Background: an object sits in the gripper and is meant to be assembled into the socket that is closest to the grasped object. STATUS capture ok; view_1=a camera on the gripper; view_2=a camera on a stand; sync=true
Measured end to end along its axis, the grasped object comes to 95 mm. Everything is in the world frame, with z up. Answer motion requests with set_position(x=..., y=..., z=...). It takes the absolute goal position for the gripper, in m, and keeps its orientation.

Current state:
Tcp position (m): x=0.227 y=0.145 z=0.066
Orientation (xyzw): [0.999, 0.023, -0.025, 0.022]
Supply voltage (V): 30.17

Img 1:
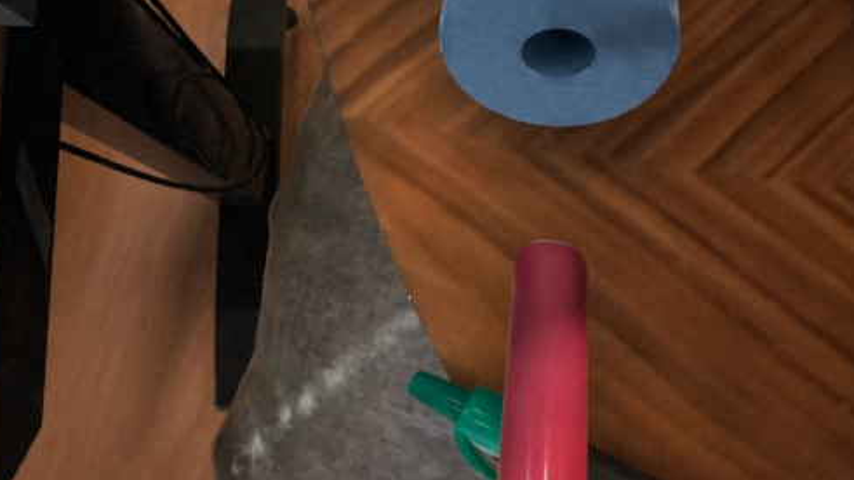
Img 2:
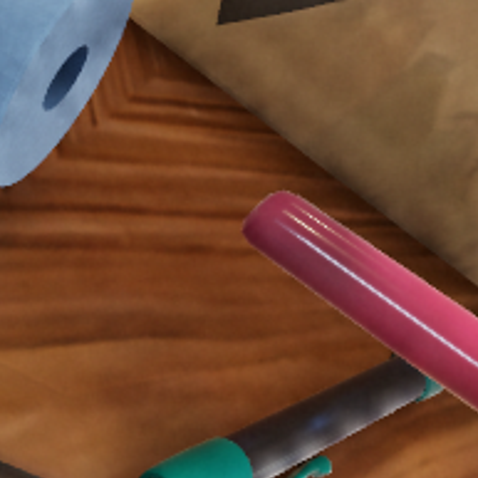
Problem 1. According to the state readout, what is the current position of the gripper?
x=0.227 y=0.145 z=0.066

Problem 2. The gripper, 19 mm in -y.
set_position(x=0.227, y=0.126, z=0.066)
